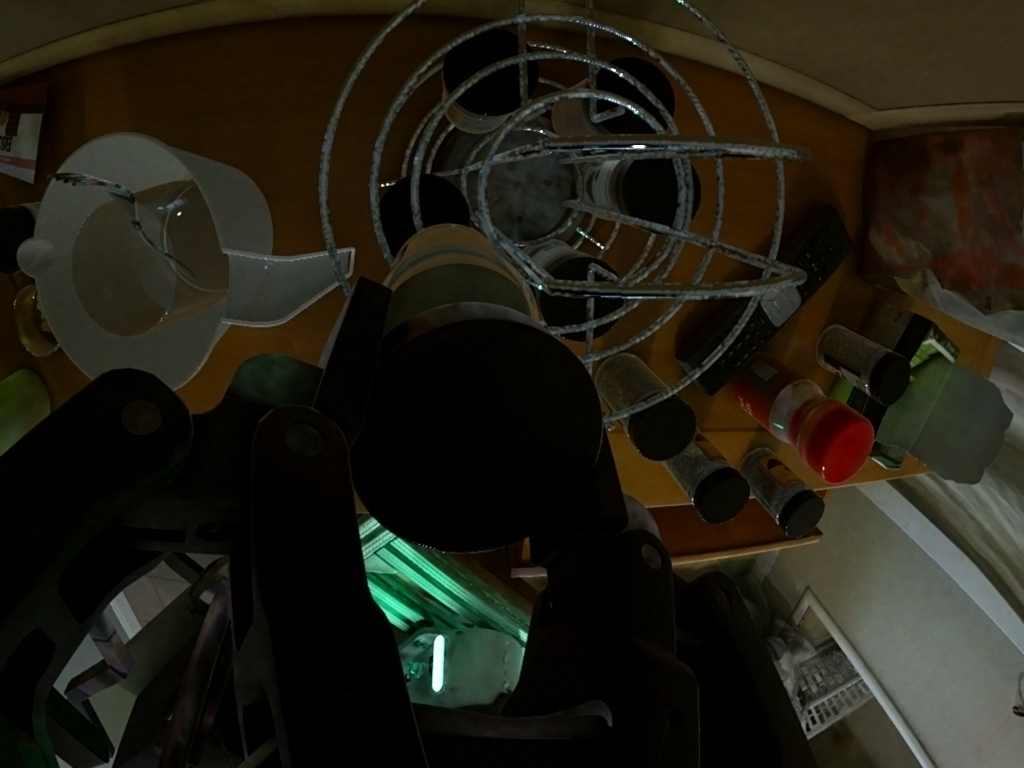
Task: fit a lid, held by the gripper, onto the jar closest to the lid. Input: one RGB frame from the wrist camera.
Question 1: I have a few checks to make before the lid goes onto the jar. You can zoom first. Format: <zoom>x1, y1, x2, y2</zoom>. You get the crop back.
<zoom>270, 170, 670, 570</zoom>
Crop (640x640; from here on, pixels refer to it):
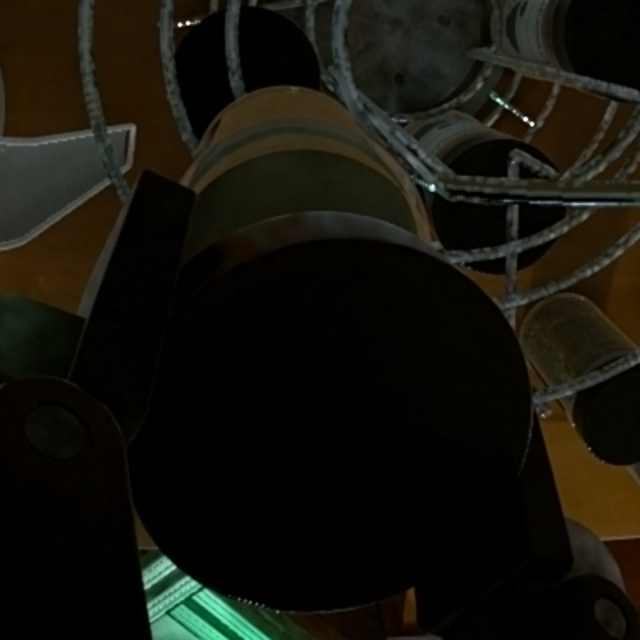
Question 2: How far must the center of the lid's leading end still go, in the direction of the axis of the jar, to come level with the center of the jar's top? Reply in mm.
36.5 mm
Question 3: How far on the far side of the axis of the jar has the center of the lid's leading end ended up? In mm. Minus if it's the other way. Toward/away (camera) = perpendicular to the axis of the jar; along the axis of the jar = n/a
5.6
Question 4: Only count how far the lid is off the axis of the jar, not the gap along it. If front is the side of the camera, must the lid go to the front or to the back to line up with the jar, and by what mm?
To the front, 5.6 mm.
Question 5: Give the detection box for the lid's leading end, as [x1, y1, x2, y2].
[123, 211, 492, 554]
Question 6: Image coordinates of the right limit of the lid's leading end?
[492, 363]
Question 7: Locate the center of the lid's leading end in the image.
[315, 399]
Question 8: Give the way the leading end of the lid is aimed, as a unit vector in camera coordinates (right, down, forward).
[-0.27, -0.36, 0.89]
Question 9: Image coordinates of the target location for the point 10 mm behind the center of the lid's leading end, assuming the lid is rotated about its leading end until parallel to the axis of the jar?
[321, 442]
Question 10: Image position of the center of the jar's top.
[296, 261]
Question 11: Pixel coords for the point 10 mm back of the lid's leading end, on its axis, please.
[332, 438]
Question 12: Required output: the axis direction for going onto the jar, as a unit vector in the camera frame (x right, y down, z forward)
[-0.15, -0.39, 0.91]
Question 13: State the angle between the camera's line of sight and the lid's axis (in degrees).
28°
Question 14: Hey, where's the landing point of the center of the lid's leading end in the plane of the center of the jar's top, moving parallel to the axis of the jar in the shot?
[300, 294]
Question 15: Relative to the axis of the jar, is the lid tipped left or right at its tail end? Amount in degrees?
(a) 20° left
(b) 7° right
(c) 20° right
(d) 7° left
b
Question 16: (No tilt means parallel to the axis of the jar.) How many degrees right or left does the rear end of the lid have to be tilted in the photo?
7° left.
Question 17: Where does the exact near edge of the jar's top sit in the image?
[282, 144]
